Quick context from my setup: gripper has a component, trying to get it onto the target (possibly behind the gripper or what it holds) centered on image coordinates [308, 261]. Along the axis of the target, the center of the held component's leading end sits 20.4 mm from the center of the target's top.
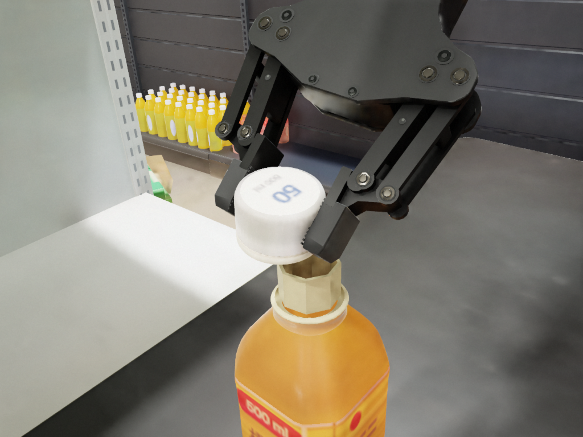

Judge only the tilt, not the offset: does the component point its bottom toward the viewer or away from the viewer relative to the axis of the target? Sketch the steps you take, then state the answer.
If it were straight, the component would be seen about 58° from end-on
It's seen about 48° from end-on
Its top leans 58 - 48 = 10° toward the viewer, so its bottom points away from the viewer
So: away

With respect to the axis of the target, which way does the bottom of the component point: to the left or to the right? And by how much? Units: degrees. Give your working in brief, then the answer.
Bottom at (279, 234)
20 mm back along its center line: (280, 191)
If it were straight, that would be at (276, 186)
The difference has a component of 3.1 px to the right
At about 2.85 px/mm, that's 3.1 / 2.85 = 1.1 mm
Its top leans asin(1.1 / 20) = 3° that way, so its bottom points to the left
So: 3° left

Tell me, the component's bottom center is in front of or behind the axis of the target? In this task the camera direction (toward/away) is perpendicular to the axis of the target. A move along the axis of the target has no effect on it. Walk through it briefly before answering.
Bottom at (279, 234), target at (308, 261)
Gap along the axis ≈ 20.4 mm
Pushed straight on, it lands at (282, 278)
Its miss has a component of 16.0 px toward the viewer
Scale that way ≈ 1.46 px/mm
Offset = 16.0 / 1.46 = 11.0 mm
So: in front
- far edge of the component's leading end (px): (279, 207)
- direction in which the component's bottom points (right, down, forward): [-0.02, 0.76, 0.64]
